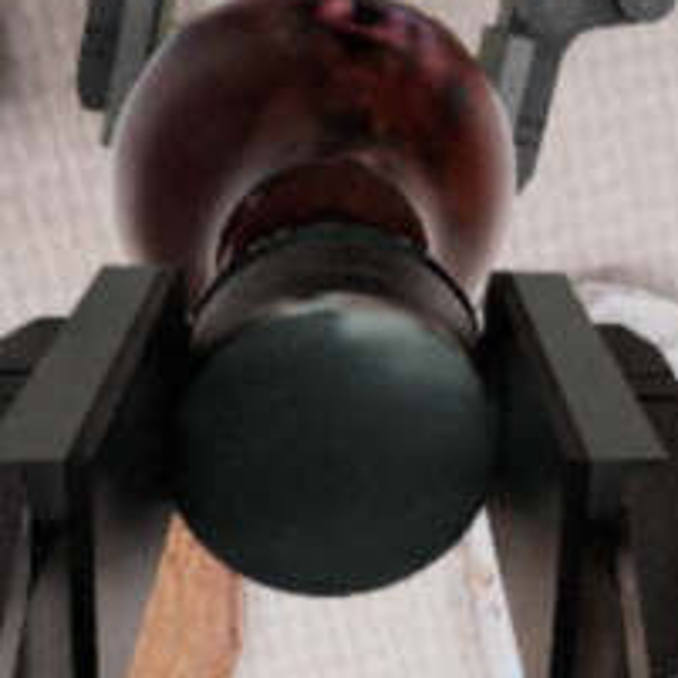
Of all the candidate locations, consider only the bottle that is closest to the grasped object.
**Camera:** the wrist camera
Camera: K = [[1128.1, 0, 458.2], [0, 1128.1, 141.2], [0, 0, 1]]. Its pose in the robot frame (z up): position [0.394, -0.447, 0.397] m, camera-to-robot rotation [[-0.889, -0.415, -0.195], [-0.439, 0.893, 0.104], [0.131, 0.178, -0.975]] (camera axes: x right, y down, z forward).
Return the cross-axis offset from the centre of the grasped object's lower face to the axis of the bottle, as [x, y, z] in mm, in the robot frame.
[2.0, -3.0, 0.0]
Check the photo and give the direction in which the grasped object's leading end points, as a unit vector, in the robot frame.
[0.02, -0.10, -0.99]
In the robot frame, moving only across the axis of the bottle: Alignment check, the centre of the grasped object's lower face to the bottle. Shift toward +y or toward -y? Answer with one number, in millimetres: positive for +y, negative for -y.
-3
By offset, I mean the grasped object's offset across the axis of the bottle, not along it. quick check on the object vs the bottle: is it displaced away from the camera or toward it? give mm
away from the camera, 4 mm
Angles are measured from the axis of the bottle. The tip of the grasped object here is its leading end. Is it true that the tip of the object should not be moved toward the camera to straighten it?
Yes
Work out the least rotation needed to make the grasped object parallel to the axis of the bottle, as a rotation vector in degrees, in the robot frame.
[6, 1, 0]
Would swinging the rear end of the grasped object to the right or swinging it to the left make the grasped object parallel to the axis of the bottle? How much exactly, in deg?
right, 1.8 degrees
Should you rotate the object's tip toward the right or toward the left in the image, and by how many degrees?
Toward the left, 1.8°
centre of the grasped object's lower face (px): [334, 363]
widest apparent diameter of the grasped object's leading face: 301 px
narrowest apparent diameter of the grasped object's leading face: 270 px
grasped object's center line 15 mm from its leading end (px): [334, 444]
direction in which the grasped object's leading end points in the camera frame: [-0.10, -0.28, 0.96]
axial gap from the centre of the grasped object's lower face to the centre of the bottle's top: 9 mm
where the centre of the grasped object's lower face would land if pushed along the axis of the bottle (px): [332, 332]
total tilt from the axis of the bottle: 5.9 degrees
